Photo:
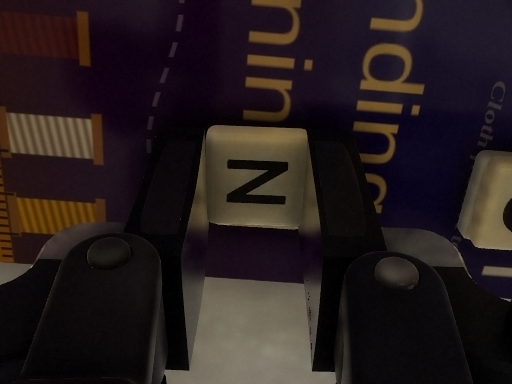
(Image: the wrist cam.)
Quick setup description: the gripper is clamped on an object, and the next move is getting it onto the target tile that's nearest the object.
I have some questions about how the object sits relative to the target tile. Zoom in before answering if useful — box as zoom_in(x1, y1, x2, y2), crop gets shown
zoom_in(90, 0, 360, 270)
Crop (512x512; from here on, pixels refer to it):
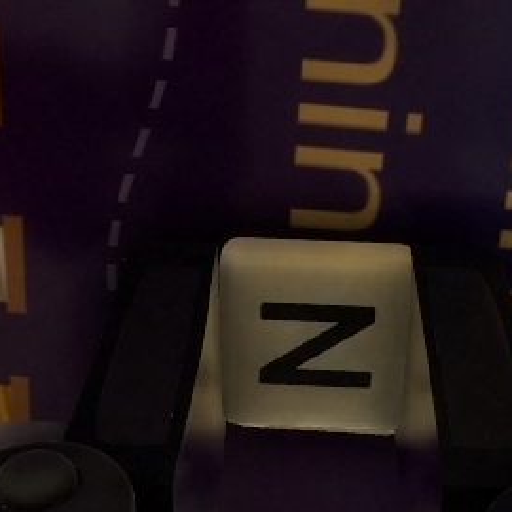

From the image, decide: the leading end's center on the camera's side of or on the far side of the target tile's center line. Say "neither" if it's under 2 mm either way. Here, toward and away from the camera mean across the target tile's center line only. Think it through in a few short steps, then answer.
Leading end at (316, 327), target tile at (321, 356)
Gap along the axis ≈ 2.7 mm
Pushed straight on, it lands at (316, 315)
Its miss has a component of 40.6 px towards the camera
Scale that way ≈ 8.57 px/mm
Offset = 40.6 / 8.57 = 4.7 mm
Final answer: camera's side

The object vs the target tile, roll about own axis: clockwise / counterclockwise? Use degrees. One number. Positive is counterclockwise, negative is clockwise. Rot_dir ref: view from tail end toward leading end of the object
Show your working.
Across its leading end, its midline runs from (221, 323) to (410, 331)
Matched to the target tile, that would run from (221, 320) to (410, 333)
So it's rolled about 2° counterclockwise
Final answer: +2

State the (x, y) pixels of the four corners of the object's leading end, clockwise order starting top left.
(221, 234), (418, 242), (403, 412), (221, 405)

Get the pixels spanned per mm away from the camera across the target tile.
8.4

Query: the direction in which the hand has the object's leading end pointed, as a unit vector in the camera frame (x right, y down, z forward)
[0.01, -0.47, 0.88]

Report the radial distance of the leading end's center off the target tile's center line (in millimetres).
4.8 mm
